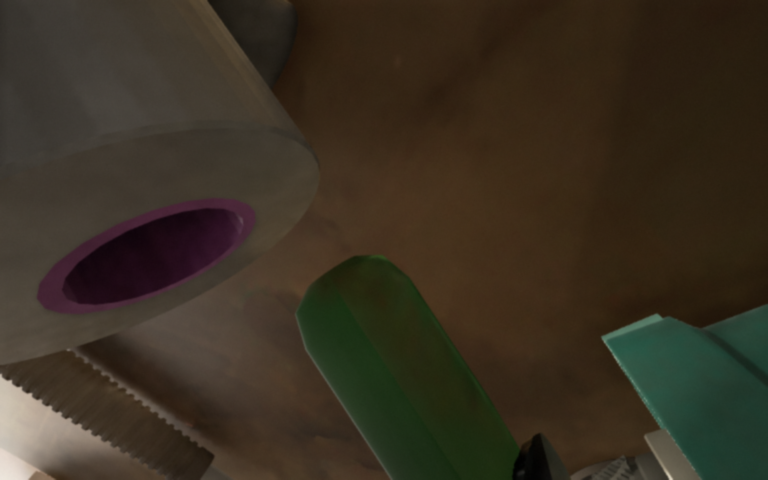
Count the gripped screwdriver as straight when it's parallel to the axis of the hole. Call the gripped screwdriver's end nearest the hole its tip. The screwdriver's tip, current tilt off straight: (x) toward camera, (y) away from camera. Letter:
x

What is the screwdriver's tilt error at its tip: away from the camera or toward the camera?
The tip is off by 3.6° toward the camera.

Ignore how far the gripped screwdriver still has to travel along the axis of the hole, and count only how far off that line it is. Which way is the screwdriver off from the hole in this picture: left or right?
right

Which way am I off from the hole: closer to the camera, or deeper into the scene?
Deeper into the scene.

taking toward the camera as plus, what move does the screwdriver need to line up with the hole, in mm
+10.0 mm
